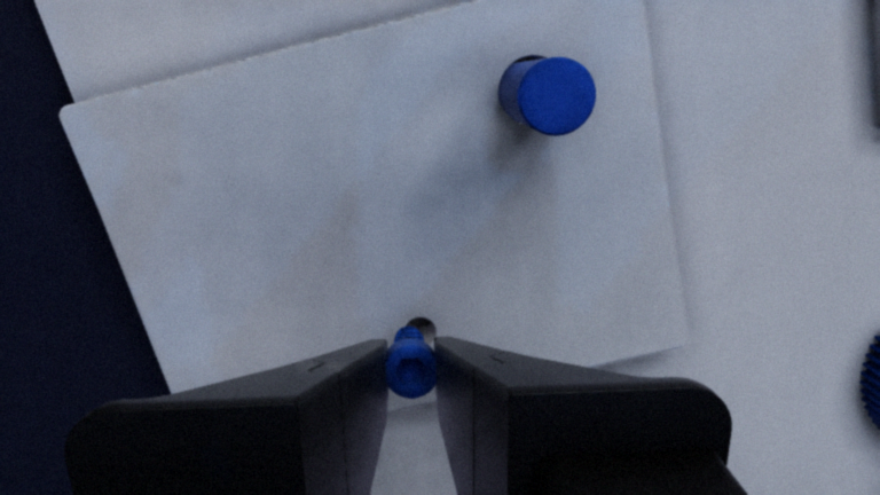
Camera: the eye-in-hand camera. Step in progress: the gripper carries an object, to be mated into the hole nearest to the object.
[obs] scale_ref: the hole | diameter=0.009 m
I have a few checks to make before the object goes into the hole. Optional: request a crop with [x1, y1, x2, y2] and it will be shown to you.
[370, 290, 500, 420]
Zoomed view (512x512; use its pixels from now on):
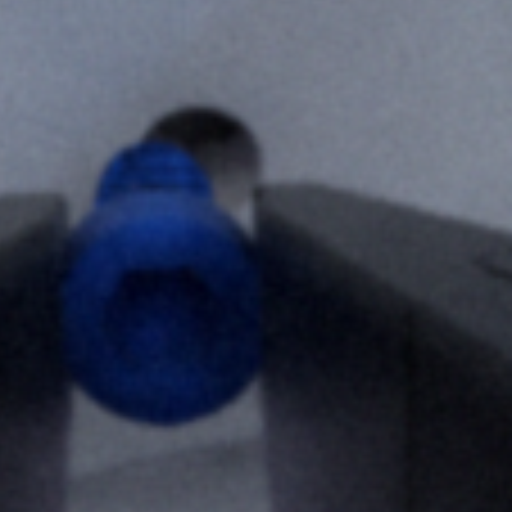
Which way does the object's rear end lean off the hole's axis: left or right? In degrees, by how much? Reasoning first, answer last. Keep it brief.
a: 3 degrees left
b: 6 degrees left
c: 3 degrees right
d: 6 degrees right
Leading end at (154, 196)
20 mm back along its center line: (160, 285)
If it were straight, that would be at (143, 335)
The difference has a component of 14.6 px right
At about 16.45 px/mm, that's 14.6 / 16.45 = 0.9 mm
Its rear end leans asin(0.9 / 20) = 3° that way, so its leading end points left
=> c
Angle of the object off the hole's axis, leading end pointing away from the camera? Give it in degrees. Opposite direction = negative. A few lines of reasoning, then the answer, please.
If it were straight, the object would be seen about 25° from end-on
It's seen about 16° from end-on
Its rear end leans 25 - 16 = 9° towards the camera, so its leading end points away from the camera
=> 9
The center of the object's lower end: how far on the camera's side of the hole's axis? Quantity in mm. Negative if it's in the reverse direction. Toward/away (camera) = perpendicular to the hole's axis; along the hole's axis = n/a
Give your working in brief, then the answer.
Leading end at (154, 196), hole at (197, 166)
Gap along the axis ≈ 8.4 mm
Pushed straight in, it lands at (158, 147)
Its miss has a component of 17.1 px towards the camera
Scale that way ≈ 12.64 px/mm
Offset = 17.1 / 12.64 = 1.4 mm
=> 1.4
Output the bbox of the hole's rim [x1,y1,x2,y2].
[135, 109, 260, 223]
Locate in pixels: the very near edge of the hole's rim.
(201, 109)
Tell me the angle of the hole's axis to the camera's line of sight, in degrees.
24
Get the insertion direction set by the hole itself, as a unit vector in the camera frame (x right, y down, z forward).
[-0.01, -0.28, 0.96]
